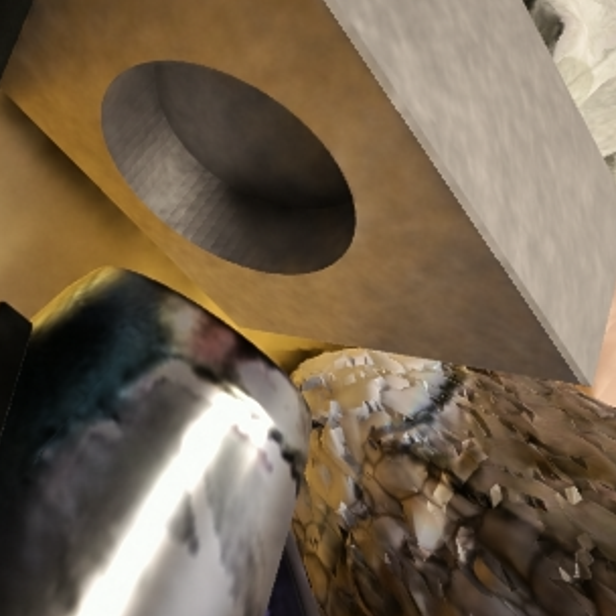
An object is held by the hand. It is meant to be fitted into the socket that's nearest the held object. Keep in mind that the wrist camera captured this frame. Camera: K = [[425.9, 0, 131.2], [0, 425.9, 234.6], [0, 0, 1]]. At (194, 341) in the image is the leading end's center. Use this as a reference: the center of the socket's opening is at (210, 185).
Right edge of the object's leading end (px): (300, 418)
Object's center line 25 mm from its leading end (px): (131, 436)
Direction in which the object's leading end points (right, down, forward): [0.59, -0.74, 0.33]
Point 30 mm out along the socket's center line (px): (141, 277)
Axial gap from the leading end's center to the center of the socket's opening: 3.3 cm
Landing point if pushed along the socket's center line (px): (261, 238)
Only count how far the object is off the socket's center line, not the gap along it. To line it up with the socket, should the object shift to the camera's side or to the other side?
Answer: the camera's side
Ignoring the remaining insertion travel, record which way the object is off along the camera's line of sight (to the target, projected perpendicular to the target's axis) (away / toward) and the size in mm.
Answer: Away, 8 mm
